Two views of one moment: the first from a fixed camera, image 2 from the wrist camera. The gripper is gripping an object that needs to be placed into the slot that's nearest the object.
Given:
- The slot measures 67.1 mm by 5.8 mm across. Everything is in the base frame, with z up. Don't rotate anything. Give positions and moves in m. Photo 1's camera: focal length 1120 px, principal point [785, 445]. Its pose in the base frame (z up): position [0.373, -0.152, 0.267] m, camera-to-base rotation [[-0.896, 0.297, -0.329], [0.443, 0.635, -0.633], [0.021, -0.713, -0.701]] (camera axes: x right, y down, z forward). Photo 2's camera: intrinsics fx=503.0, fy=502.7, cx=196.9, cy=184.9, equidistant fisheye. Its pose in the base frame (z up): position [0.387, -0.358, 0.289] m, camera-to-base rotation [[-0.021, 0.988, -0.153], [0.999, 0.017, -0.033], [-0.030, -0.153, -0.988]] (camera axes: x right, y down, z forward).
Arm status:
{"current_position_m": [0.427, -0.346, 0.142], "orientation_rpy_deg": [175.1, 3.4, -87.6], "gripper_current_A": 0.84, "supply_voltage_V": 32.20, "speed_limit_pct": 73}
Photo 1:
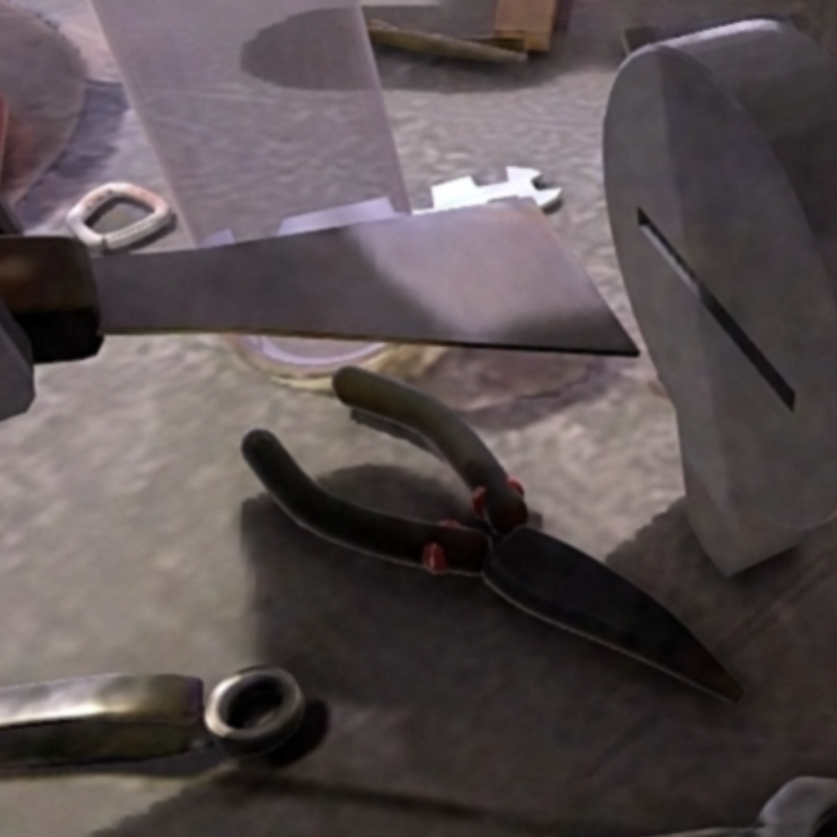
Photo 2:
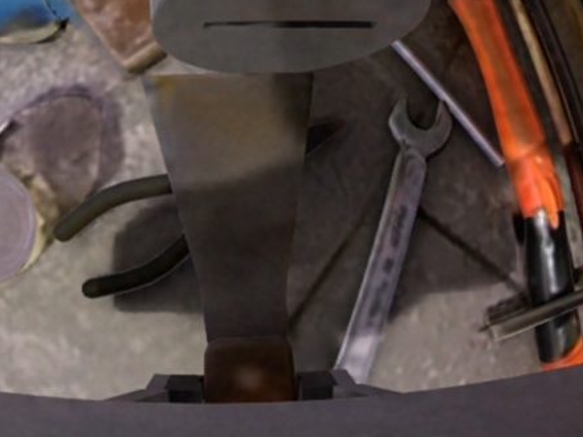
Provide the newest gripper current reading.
0.84 A
